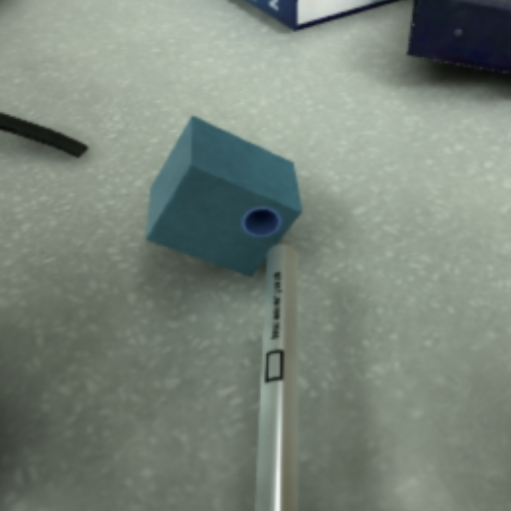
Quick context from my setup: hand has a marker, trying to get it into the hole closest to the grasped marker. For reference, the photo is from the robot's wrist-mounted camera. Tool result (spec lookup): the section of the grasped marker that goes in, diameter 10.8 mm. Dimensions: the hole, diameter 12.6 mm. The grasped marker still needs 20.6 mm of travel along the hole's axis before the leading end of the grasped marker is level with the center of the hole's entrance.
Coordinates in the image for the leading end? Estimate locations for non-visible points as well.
(282, 253)
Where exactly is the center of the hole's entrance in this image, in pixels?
(261, 222)
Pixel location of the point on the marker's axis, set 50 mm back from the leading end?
(279, 366)
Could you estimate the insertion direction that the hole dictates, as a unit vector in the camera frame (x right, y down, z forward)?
[-0.13, -0.70, 0.70]
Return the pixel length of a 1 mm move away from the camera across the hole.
2.0
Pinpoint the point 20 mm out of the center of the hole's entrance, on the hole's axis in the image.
(265, 258)
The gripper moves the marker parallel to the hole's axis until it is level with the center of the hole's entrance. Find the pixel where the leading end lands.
(277, 216)
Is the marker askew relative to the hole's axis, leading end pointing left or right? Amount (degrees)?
right, 6 deg
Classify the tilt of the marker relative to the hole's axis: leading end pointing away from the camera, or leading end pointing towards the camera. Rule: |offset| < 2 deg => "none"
none
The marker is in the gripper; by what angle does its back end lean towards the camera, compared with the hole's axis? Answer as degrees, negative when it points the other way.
1
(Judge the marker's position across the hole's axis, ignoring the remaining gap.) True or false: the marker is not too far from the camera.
True
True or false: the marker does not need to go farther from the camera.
False
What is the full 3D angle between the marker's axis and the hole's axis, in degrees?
6 deg
